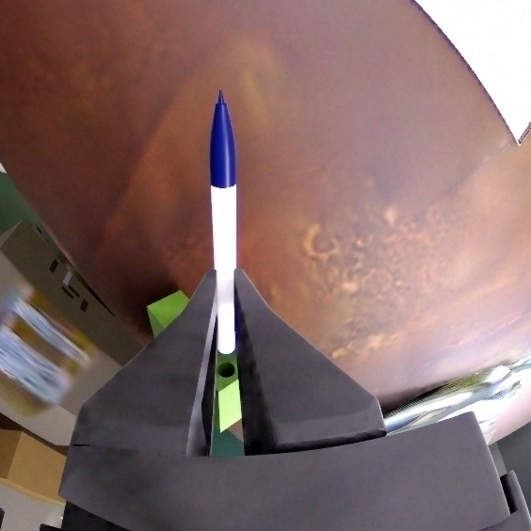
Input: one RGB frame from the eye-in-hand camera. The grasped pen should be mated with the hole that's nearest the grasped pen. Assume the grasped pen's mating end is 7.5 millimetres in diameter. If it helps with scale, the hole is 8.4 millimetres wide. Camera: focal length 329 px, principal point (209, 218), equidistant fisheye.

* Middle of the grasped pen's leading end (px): (226, 347)
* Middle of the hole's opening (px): (226, 369)
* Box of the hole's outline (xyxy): [217, 362, 235, 377]
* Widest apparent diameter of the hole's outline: 18 px
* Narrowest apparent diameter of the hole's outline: 15 px
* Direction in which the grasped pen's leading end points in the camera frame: [0.04, 0.86, 0.51]
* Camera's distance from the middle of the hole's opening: 16.1 cm
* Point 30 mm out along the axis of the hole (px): (225, 332)
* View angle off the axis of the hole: 32°
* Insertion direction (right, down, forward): [0.04, 0.85, 0.53]
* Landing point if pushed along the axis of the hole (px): (226, 364)
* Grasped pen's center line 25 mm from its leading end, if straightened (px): (225, 310)
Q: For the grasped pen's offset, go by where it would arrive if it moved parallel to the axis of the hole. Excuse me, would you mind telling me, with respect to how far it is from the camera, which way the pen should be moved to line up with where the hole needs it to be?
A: Nearer the camera
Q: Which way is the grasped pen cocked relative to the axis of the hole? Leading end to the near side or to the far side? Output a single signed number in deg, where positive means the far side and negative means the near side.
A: -1
